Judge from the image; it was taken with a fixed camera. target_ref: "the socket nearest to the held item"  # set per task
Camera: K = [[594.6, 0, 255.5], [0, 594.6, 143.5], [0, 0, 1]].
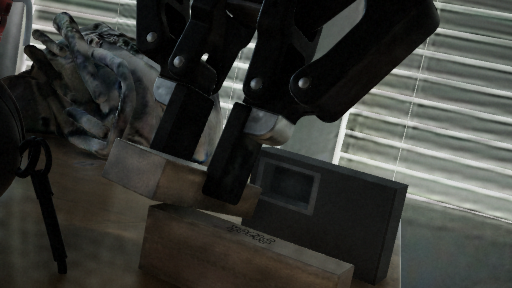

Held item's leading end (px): (234, 194)
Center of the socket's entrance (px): (285, 185)
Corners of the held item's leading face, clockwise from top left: (219, 170), (263, 188), (251, 219), (207, 200)
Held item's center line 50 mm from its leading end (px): (173, 178)
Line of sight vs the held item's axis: 29°
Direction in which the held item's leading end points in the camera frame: [0.43, 0.20, 0.88]
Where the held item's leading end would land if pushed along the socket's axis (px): (248, 192)
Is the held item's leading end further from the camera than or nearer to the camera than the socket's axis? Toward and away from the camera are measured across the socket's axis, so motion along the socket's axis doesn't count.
Further
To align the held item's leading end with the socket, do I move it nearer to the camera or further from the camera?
Nearer
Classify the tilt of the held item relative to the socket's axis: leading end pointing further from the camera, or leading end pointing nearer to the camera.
Further
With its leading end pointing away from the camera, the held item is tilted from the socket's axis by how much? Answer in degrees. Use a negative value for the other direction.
+7
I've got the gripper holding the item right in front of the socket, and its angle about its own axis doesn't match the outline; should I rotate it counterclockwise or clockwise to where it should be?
Rotate it 4° counterclockwise.
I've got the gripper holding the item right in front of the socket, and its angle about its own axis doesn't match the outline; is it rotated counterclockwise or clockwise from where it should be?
It's rotated 4° clockwise from where it should be.
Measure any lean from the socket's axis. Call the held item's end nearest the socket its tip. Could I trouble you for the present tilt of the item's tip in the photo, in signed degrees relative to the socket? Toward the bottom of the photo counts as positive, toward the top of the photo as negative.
+12°
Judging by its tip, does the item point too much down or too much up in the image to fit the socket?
down
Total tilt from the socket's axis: 14°
